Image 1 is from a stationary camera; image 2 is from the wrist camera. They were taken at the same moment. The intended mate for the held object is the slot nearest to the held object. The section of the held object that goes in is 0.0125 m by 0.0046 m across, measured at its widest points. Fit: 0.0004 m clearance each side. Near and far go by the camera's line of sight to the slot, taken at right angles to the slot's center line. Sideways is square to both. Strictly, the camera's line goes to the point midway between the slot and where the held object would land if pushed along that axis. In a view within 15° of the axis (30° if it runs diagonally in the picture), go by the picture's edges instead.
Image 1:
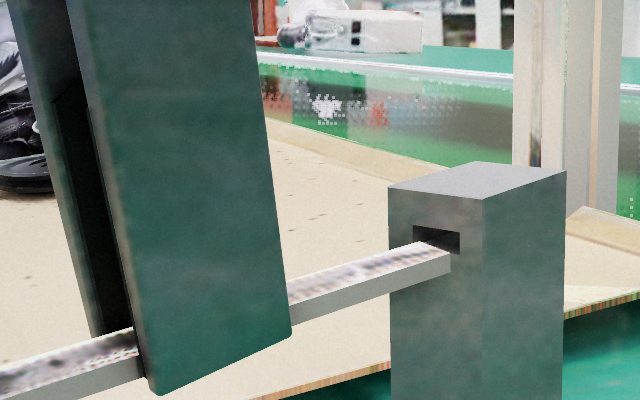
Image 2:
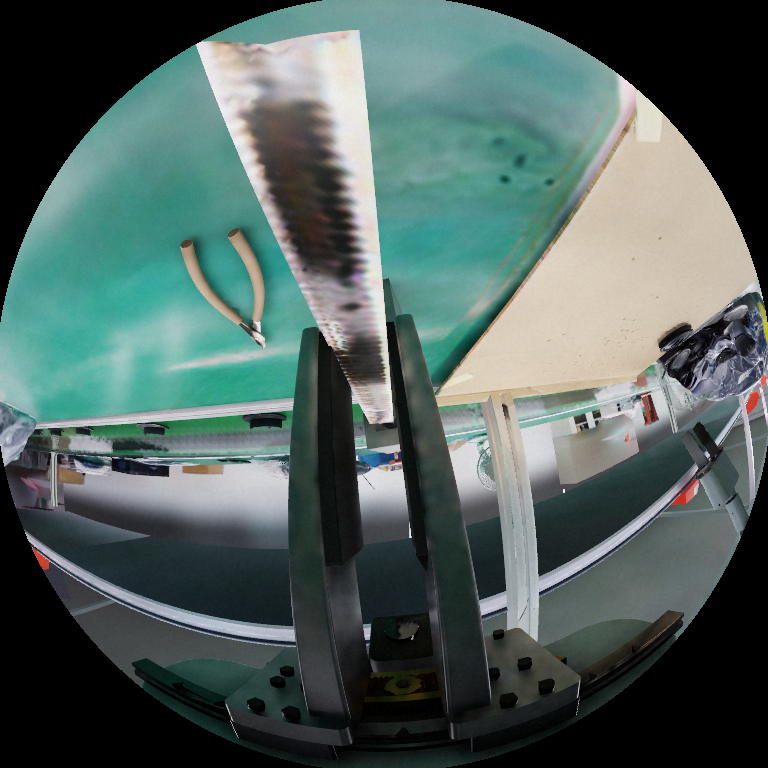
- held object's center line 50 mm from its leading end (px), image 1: [259, 311]
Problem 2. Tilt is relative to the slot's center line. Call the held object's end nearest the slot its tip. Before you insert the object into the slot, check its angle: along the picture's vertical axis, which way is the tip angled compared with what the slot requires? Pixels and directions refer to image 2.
Down
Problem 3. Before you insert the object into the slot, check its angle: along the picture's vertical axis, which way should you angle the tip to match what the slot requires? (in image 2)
Up
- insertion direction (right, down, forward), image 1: [0.65, -0.18, 0.74]
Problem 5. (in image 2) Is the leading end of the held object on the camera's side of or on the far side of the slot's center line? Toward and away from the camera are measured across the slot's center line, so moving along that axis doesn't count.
far side
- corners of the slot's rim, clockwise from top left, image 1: [412, 224], [459, 232], [459, 254], [412, 246]
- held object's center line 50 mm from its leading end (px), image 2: [372, 382]
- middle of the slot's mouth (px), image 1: [435, 239]
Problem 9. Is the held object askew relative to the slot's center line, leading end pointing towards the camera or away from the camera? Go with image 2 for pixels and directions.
away
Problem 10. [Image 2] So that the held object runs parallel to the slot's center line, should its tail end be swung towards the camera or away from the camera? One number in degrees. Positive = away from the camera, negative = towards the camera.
+8
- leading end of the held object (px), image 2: [381, 418]
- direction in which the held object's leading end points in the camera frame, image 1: [0.80, -0.20, 0.57]
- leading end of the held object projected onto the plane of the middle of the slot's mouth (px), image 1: [443, 253]
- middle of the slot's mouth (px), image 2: [387, 424]
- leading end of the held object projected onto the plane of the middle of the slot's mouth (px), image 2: [382, 419]
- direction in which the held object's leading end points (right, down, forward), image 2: [0.05, 0.36, 0.93]
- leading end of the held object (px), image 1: [437, 255]
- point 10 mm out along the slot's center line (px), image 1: [411, 248]
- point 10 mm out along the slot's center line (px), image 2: [382, 421]
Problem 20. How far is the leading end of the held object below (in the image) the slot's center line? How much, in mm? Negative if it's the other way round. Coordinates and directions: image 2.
-1
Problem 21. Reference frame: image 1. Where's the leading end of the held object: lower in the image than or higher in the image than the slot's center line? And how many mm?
lower, 4 mm
